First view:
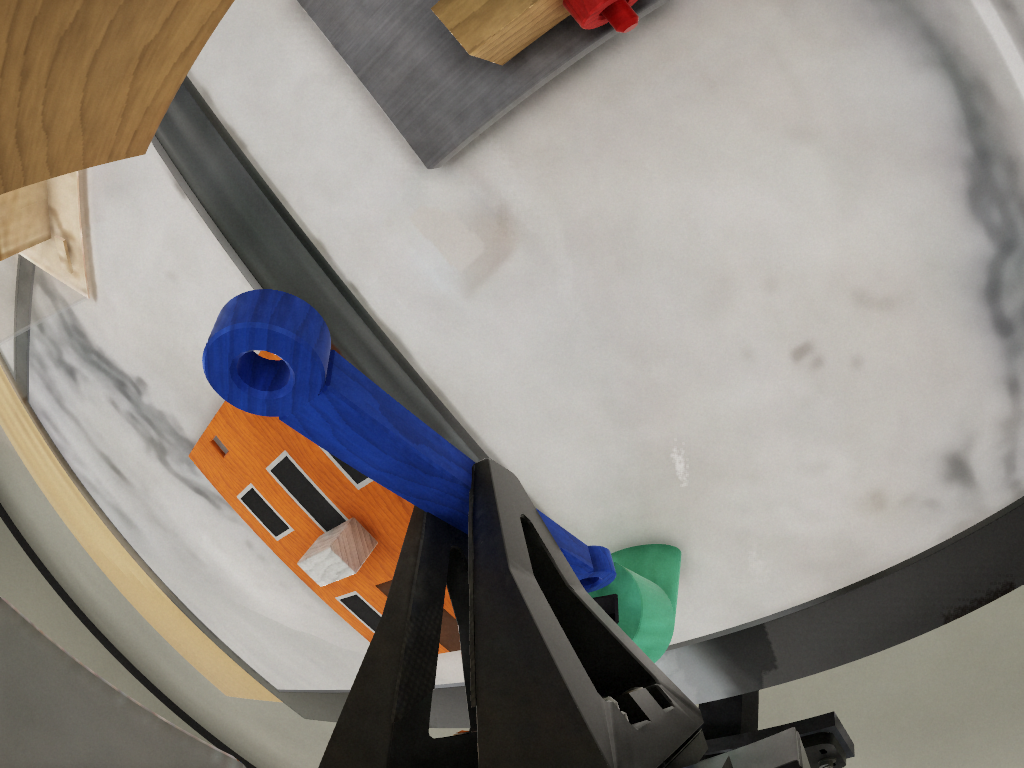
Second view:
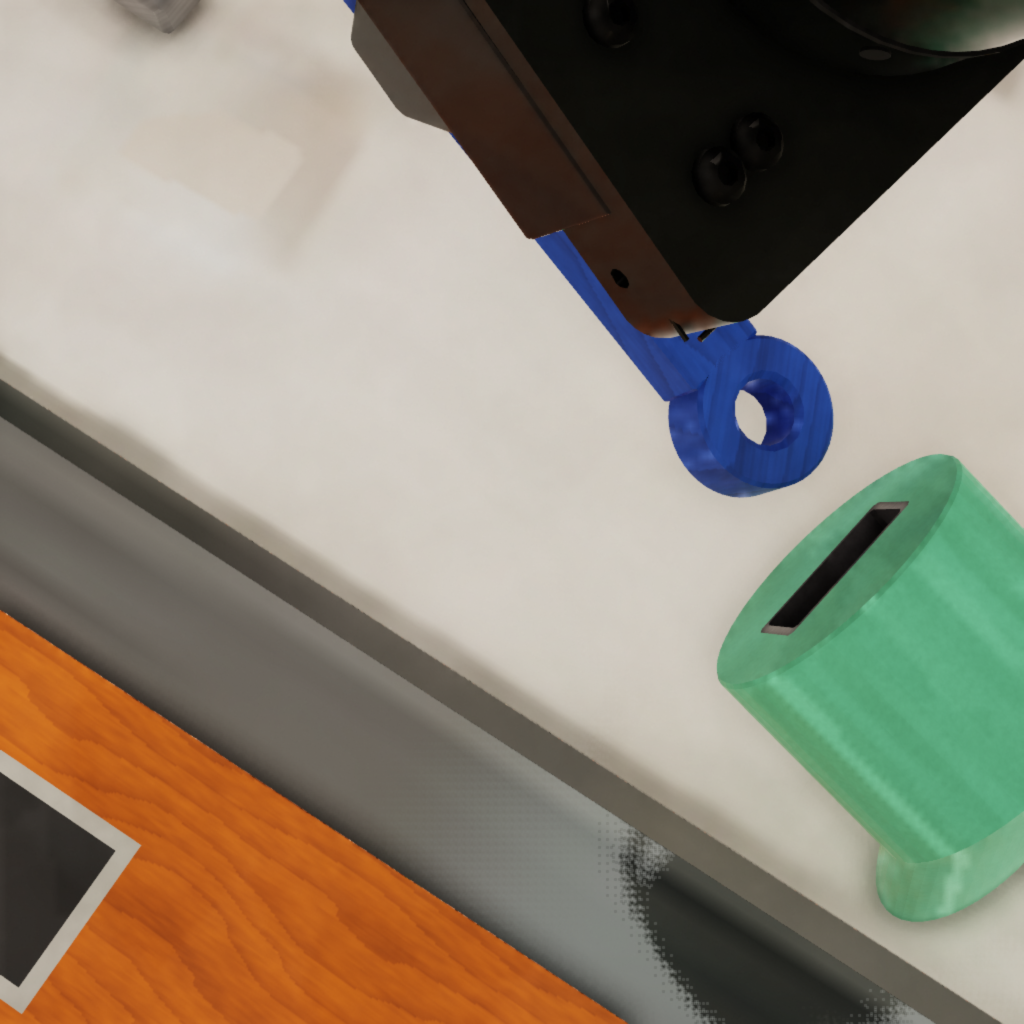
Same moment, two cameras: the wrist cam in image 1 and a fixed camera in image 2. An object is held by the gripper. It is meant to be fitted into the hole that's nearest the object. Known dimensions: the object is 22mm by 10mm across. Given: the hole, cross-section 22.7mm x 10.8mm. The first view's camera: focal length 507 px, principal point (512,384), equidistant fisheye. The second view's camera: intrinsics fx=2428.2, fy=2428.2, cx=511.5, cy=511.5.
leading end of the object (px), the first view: (595,578)
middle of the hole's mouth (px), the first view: (588,613)
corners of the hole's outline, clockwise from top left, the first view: (563,604), (614,595), (615,622), (563,629)
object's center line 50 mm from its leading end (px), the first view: (529,538)
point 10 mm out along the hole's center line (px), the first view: (575,609)
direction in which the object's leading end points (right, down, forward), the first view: [0.51, 0.54, 0.67]
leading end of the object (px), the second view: (797,475)
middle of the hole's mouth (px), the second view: (834,567)
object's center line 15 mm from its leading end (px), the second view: (733,395)
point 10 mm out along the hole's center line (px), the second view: (785,517)
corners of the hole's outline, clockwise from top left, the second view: (871,509), (902,508), (794,628), (767,625)
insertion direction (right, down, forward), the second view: [0.69, 0.70, 0.17]
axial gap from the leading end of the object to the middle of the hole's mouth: 10 mm
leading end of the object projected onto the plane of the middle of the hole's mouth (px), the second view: (844,523)
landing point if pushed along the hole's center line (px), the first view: (607,583)
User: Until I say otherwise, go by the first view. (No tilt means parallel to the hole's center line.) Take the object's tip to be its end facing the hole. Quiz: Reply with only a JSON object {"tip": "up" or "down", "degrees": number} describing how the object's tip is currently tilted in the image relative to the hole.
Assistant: {"tip": "down", "degrees": 2}
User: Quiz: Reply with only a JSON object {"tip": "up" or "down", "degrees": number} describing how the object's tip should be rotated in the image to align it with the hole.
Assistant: {"tip": "up", "degrees": 2}
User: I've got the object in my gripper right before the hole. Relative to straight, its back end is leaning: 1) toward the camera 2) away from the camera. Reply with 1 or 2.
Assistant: 1
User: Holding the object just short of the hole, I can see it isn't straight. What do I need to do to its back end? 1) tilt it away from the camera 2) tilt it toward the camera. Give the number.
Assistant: 1
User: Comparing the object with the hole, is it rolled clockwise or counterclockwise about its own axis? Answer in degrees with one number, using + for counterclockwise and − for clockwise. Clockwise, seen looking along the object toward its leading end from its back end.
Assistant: 12
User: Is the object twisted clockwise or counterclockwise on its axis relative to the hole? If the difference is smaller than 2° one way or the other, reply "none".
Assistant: counterclockwise
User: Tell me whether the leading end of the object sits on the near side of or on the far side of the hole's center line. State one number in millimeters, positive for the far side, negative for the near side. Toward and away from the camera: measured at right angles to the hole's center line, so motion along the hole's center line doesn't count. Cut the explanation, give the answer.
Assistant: -2
